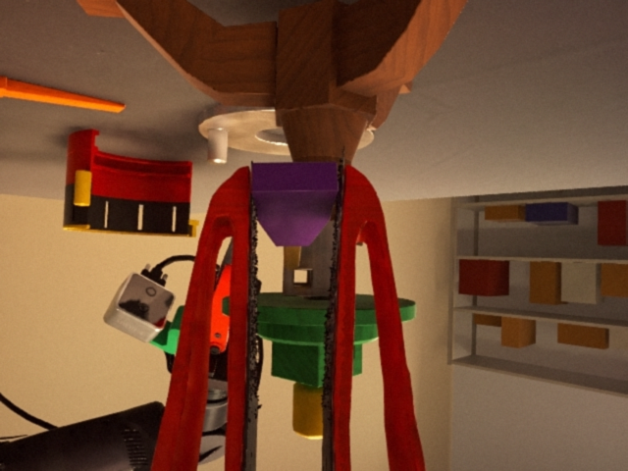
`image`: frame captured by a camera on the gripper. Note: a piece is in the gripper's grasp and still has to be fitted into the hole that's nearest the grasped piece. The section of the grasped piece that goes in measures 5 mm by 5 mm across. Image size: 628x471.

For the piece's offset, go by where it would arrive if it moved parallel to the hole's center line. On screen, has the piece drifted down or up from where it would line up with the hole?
Up

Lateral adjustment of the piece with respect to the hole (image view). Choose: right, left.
Right

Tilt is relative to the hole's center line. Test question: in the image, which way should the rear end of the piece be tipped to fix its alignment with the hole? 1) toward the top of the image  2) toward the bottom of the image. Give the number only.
2

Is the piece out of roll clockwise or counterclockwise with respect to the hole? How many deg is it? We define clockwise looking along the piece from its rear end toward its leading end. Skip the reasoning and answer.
3° counterclockwise

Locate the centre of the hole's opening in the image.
(302, 278)

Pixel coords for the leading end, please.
(291, 263)

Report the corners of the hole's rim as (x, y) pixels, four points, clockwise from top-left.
(294, 269), (311, 270), (310, 287), (293, 287)

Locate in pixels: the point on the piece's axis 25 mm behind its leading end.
(292, 244)

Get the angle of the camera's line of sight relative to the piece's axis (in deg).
13

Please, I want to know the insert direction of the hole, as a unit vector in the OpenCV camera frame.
[-0.06, 0.04, 1.00]

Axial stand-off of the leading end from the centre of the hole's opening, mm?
Unclear when looking along the axis: about 0 to 7 mm. A side view would settle it.

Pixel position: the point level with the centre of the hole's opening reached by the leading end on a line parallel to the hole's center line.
(291, 263)

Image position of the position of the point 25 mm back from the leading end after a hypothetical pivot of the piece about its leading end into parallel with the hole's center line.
(292, 265)
